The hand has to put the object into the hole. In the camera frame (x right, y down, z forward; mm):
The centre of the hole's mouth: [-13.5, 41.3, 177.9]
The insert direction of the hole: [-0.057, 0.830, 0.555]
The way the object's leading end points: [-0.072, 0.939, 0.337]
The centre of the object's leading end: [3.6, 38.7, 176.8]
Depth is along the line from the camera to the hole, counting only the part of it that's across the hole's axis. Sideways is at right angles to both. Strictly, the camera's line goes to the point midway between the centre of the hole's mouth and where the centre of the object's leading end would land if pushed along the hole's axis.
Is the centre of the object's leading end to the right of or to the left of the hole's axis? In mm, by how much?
16.8 mm right

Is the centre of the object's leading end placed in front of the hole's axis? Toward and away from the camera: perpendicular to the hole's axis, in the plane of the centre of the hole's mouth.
no

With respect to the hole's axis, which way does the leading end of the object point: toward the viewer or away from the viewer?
toward

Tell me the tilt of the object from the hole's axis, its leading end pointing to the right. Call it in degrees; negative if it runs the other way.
-1
